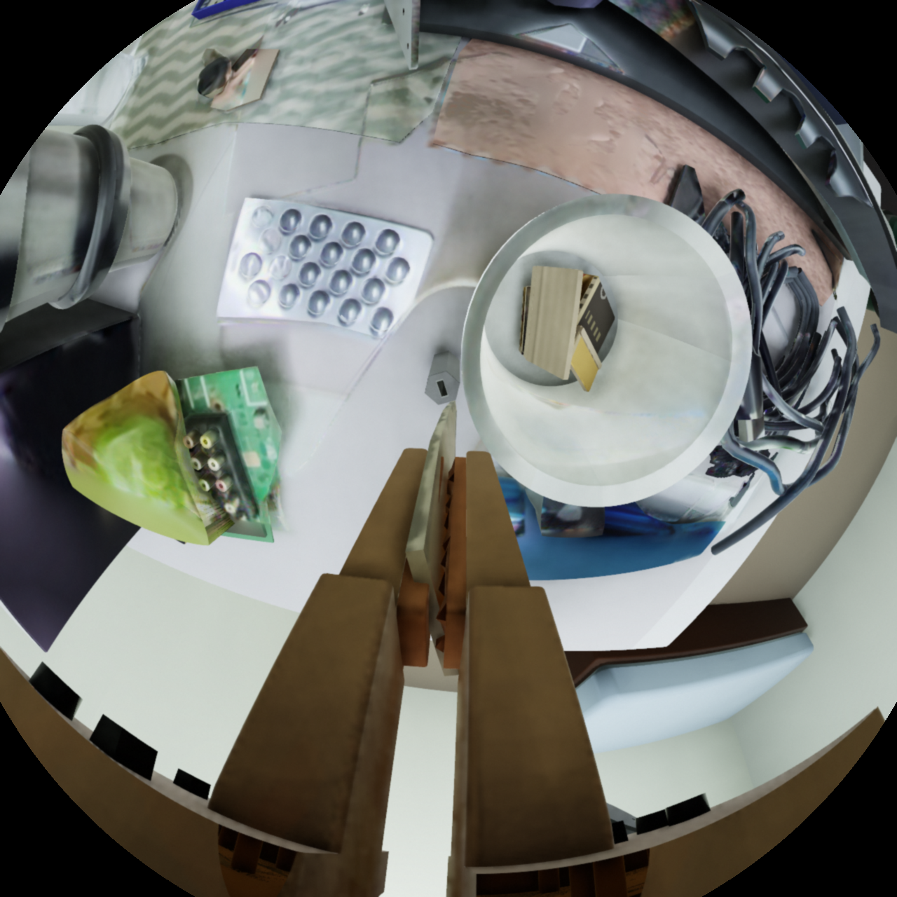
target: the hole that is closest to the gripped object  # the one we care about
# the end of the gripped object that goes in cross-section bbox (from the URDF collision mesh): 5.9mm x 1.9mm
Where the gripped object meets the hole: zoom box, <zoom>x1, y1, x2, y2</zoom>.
<zoom>410, 350, 510, 450</zoom>
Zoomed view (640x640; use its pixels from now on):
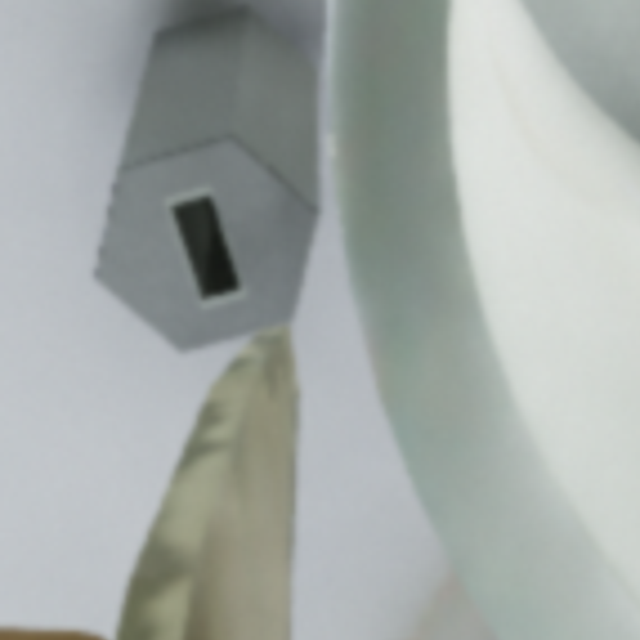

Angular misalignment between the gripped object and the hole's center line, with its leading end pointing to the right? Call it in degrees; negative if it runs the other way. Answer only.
1

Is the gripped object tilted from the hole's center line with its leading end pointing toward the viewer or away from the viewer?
away

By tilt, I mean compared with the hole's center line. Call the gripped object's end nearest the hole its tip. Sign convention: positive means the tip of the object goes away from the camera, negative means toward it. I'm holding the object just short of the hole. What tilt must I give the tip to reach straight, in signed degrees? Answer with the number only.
-9

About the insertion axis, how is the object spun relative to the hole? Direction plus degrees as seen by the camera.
CW 5°

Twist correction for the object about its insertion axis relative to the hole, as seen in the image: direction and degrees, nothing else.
counterclockwise 5°

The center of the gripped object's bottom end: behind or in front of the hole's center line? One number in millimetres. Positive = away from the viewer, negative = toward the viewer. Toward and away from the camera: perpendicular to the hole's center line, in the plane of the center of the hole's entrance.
3

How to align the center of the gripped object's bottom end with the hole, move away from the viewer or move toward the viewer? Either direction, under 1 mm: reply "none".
toward
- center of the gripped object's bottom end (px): (275, 335)
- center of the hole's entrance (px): (206, 247)
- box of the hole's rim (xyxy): [170, 194, 241, 300]
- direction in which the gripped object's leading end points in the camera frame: [0.04, -0.33, 0.94]
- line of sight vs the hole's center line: 19 degrees
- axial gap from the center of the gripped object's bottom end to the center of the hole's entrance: 8 mm
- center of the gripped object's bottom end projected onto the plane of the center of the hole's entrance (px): (277, 292)
